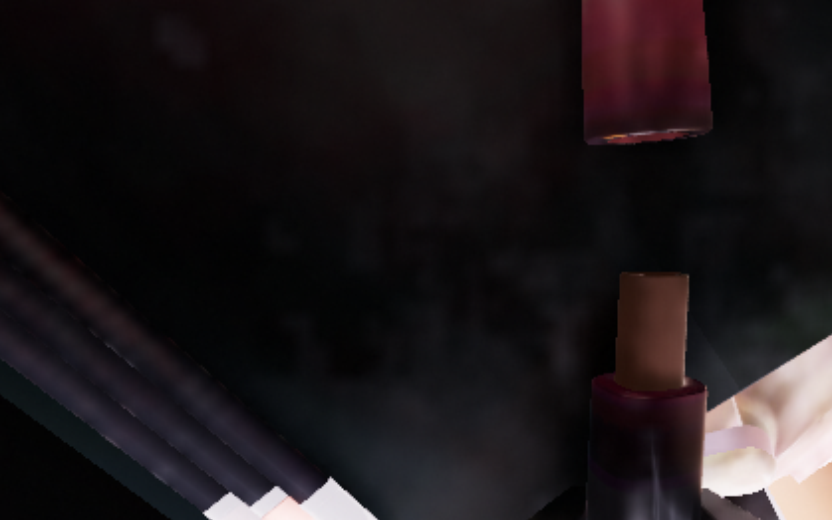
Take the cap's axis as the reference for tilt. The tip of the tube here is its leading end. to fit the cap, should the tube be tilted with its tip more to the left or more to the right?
left
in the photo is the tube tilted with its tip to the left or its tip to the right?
right
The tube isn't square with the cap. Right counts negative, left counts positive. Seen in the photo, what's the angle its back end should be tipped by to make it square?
-5°
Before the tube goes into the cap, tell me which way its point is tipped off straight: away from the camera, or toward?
Away
